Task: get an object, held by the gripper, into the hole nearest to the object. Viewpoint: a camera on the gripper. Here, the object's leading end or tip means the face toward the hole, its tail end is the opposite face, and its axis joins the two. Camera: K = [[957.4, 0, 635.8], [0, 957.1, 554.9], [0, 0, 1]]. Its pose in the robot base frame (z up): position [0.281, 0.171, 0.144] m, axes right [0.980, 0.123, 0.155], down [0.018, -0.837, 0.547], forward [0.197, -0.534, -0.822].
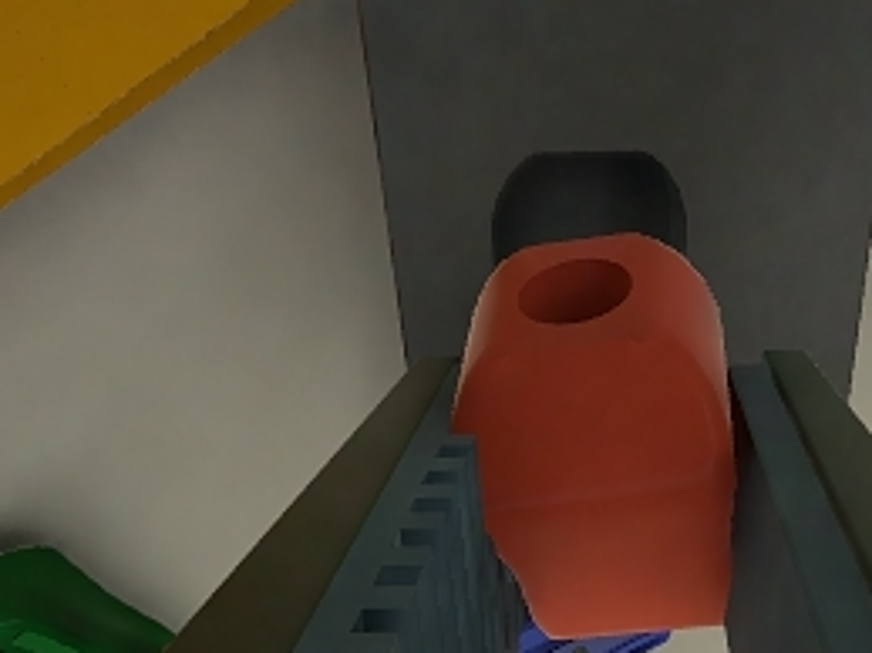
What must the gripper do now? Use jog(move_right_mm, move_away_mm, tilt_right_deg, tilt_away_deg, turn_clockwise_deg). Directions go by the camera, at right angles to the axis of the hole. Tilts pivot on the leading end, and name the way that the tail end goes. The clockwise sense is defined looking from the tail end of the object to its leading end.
jog(0.8, 3.5, 13, -11, 10)
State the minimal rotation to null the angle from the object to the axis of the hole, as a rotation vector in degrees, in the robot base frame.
[-15, 7, 0]
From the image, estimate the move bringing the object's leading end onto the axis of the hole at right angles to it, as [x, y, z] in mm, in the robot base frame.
[2.2, -2.9, 0.0]
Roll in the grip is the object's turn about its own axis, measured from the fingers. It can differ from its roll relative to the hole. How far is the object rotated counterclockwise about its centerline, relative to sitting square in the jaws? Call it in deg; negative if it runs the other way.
8
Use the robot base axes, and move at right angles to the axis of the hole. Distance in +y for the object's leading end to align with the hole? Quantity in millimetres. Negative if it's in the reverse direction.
-3
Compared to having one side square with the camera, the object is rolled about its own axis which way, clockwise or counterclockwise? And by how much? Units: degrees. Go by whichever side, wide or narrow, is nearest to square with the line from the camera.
counterclockwise, 11 degrees
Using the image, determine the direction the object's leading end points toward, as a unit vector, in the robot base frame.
[0.13, 0.26, -0.96]
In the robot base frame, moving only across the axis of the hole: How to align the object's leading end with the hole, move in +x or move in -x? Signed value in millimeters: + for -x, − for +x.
-2
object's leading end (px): (617,422)
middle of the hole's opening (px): (592,319)
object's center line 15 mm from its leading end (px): (613,549)
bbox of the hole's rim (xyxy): [492, 150, 686, 464]
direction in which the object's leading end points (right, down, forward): [0.01, -0.74, 0.68]
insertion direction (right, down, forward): [-0.16, -0.55, 0.82]
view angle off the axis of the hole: 21 degrees
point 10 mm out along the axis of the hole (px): (603,351)
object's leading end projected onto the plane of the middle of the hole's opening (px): (576,294)
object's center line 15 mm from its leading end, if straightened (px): (646,510)
